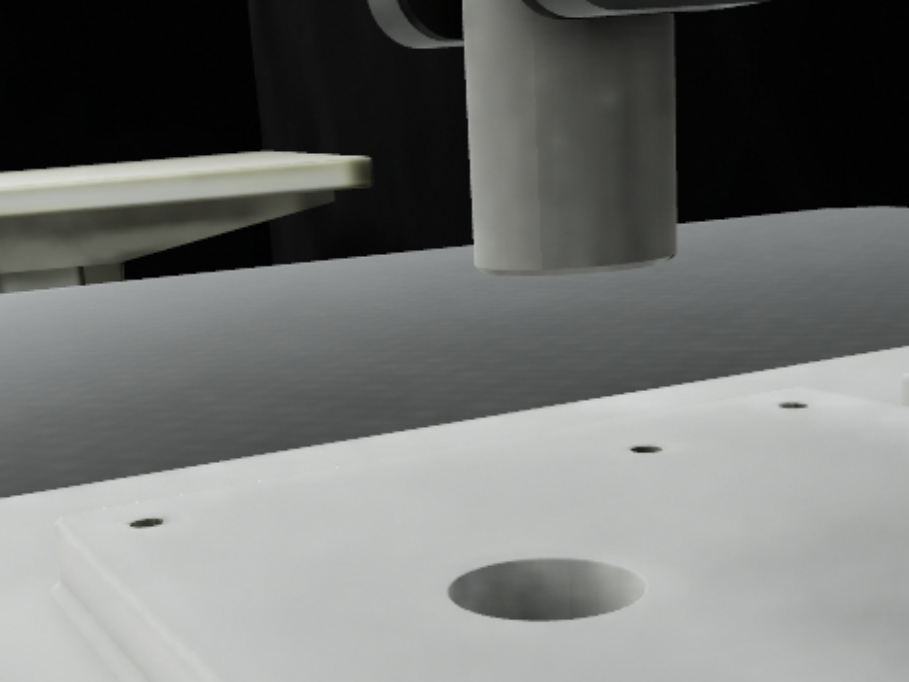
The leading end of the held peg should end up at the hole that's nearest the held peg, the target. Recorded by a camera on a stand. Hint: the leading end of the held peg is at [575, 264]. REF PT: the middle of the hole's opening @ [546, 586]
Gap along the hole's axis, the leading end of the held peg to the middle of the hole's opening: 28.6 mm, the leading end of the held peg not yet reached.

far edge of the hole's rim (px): [546, 557]
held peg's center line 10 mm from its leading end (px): [570, 137]
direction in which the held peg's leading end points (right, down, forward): [0.08, 0.97, 0.25]
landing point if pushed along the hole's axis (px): [585, 598]
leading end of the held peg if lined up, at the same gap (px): [533, 262]
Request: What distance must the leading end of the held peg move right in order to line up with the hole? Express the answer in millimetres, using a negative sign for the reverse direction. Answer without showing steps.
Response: -3.4
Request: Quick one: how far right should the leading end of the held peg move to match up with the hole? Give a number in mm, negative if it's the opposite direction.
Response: -3.4
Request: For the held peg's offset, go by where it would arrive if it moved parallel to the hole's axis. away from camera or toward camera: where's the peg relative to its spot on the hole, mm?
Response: toward camera, 3.6 mm
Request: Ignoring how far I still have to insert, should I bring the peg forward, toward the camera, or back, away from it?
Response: I should bring it back.
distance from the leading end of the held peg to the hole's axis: 4.9 mm
